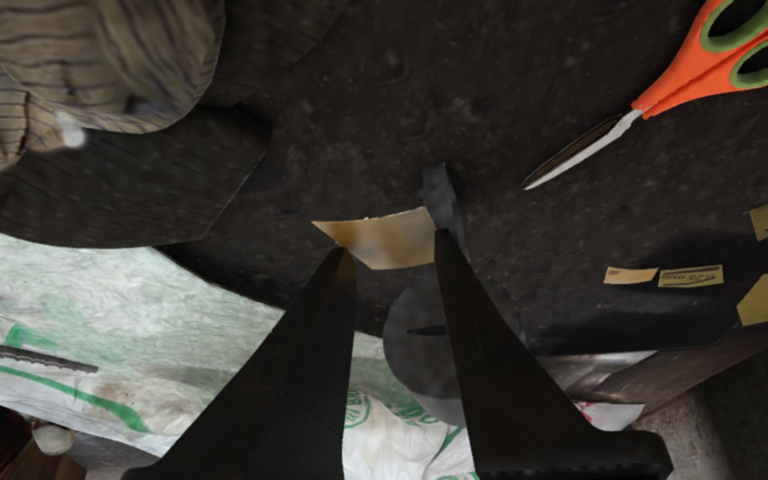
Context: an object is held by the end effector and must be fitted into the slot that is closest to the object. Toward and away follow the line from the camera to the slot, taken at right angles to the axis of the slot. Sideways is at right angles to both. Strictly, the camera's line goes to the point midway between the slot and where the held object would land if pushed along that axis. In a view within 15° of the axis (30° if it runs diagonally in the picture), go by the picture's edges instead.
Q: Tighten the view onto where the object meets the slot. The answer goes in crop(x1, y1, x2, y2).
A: crop(290, 20, 630, 360)
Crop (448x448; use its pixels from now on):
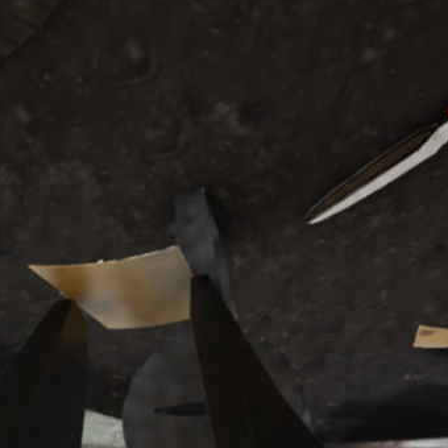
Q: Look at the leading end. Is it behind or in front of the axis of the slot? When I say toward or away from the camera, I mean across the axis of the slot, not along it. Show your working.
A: Leading end at (159, 322), slot at (208, 407)
Gap along the axis ≈ 21.3 mm
Pushed straight in, it lands at (180, 361)
Its miss has a component of 53.8 px away from the viewer
Scale that way ≈ 3.18 px/mm
Offset = 53.8 / 3.18 = 16.9 mm
Answer: Behind
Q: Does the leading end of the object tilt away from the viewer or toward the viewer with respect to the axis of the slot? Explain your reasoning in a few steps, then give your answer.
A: Leading end at (159, 322)
50 mm back along its center line: (88, 257)
If it were straight, that would be at (88, 192)
The difference has a component of 48.2 px toward the viewer
At about 3.52 px/mm, that's 48.2 / 3.52 = 13.7 mm
Its rear end leans asin(13.7 / 50) = 16° that way, so its leading end points away from the viewer
Answer: Away
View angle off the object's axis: 21°
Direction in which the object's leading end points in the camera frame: [0.32, 0.29, 0.90]
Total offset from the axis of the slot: 16.9 mm
